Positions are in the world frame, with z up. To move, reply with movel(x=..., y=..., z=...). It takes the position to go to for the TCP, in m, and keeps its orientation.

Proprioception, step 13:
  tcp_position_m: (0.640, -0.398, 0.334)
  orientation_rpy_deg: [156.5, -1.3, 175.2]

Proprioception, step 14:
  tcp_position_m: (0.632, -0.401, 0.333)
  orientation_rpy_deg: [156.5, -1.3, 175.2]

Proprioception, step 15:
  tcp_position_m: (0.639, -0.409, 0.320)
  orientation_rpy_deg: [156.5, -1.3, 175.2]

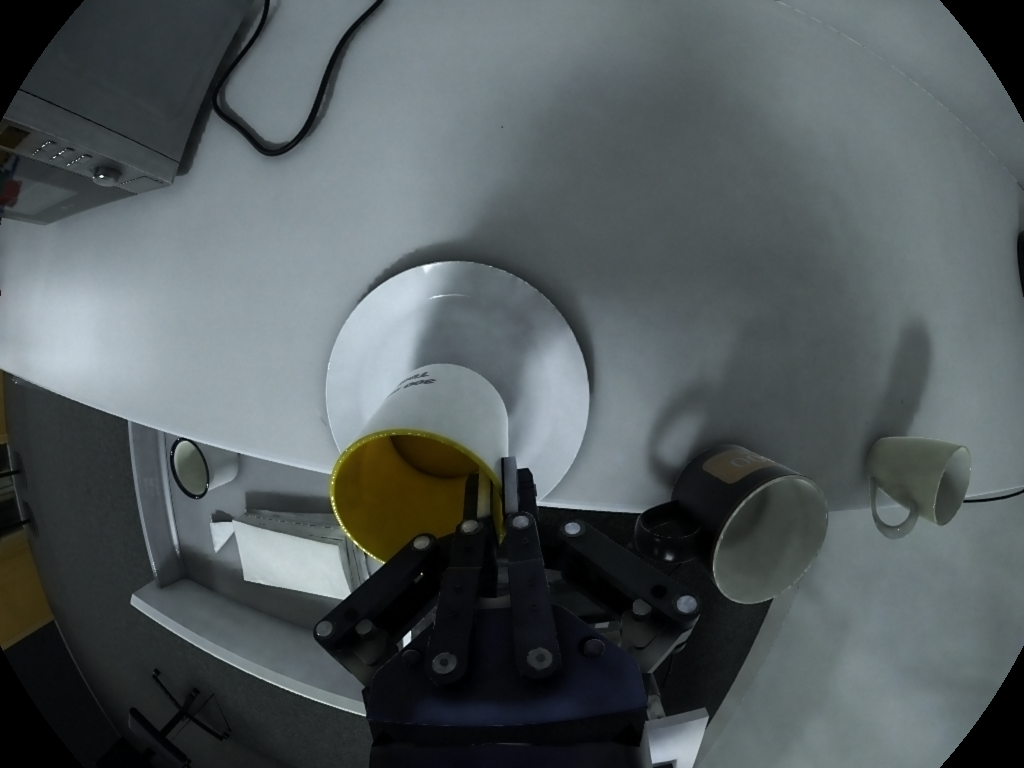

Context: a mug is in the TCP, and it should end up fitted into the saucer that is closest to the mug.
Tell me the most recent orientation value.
[156.5, -1.3, 175.2]
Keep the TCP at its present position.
movel(x=0.639, y=-0.409, z=0.320)
